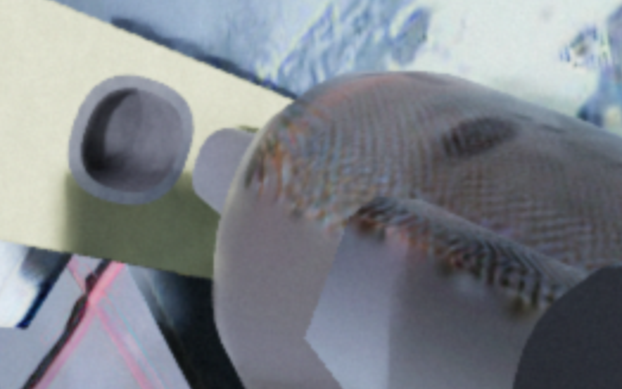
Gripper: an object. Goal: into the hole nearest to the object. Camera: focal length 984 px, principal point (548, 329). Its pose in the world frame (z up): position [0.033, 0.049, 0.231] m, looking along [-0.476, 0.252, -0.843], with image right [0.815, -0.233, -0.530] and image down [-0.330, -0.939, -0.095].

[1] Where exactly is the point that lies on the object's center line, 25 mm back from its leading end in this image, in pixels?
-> (308, 208)
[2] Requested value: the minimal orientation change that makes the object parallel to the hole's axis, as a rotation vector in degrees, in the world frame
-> [-1, -1, 1]
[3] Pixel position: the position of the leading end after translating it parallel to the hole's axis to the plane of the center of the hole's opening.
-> (183, 145)
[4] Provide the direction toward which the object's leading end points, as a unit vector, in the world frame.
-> [-0.74, 0.68, 0.02]
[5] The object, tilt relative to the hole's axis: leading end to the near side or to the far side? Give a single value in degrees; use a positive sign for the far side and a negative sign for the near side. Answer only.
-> -1
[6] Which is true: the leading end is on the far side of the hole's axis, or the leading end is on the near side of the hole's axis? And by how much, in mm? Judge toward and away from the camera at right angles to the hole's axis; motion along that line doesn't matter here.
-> 10.6 mm to the far side
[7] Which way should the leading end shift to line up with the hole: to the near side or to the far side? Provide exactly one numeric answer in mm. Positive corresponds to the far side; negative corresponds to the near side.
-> -10.6
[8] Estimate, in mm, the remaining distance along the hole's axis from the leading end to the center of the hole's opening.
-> 16.0 mm
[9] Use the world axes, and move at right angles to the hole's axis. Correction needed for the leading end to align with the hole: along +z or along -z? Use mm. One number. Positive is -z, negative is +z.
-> -11.1
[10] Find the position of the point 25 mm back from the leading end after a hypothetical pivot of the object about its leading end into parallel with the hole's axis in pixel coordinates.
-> (307, 206)
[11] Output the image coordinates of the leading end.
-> (228, 167)
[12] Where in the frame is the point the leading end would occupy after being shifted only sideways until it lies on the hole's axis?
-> (178, 164)
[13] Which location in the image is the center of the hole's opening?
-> (133, 141)
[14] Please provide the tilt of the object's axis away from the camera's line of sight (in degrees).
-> 39
